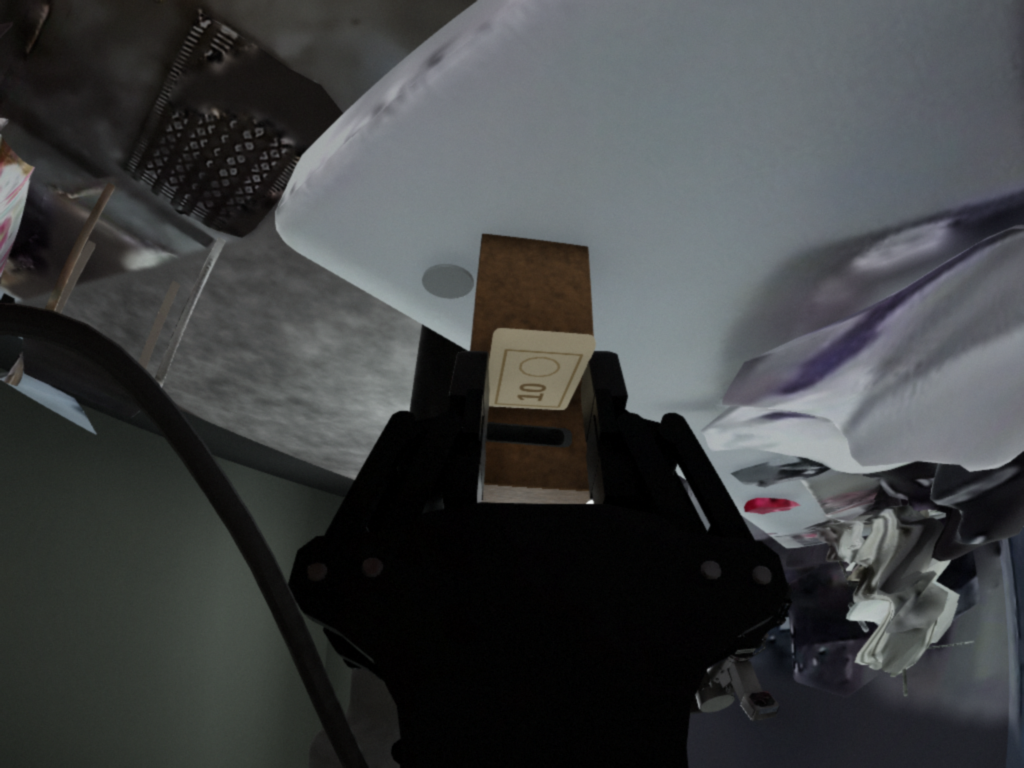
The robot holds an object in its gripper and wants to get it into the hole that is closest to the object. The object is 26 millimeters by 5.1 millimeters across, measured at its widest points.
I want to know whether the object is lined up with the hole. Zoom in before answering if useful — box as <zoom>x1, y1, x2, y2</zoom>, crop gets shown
<zoom>420, 290, 580, 450</zoom>
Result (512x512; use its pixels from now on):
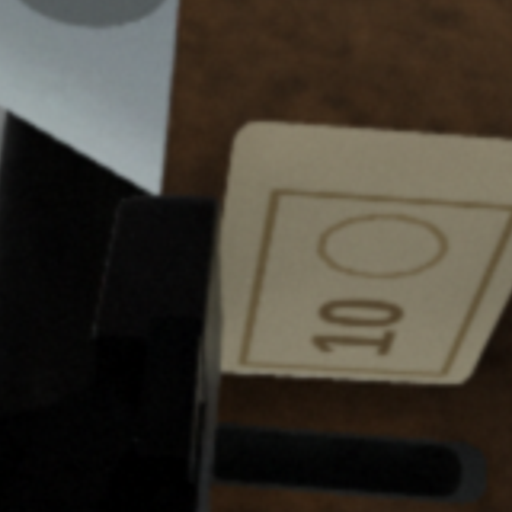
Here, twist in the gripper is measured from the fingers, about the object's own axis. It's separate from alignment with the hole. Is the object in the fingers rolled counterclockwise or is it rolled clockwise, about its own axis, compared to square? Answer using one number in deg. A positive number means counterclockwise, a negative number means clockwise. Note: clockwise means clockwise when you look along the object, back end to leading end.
+1
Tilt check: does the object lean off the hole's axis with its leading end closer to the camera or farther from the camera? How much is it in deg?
Closer, 1 degree
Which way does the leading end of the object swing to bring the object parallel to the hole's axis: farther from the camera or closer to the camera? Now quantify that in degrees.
Farther, 1 degree
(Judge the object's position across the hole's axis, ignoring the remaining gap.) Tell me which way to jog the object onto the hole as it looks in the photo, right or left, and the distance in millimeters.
Right, 3.2 millimeters
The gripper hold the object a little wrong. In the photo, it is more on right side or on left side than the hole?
Left side
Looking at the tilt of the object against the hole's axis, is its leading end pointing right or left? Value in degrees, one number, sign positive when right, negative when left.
+1
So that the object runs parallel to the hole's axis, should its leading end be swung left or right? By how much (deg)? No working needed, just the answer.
Left, 1 degree
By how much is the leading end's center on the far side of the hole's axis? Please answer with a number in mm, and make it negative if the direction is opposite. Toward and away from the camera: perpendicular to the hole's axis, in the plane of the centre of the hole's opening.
+5.3
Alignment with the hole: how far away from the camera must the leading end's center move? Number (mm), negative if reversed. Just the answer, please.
-5.3
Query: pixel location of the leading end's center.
(337, 361)
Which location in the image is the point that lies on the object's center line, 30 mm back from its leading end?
(387, 201)
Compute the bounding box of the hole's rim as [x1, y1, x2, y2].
[202, 428, 461, 497]
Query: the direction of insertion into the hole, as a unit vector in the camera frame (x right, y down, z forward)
[-0.13, 0.45, 0.89]
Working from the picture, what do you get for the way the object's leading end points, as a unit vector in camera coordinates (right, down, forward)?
[-0.11, 0.46, 0.88]
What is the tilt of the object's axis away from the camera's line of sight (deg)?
27 degrees
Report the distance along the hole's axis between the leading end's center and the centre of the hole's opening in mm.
11.4 mm
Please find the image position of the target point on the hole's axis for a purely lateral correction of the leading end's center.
(351, 420)
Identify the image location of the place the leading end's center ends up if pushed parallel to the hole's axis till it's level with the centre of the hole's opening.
(321, 407)
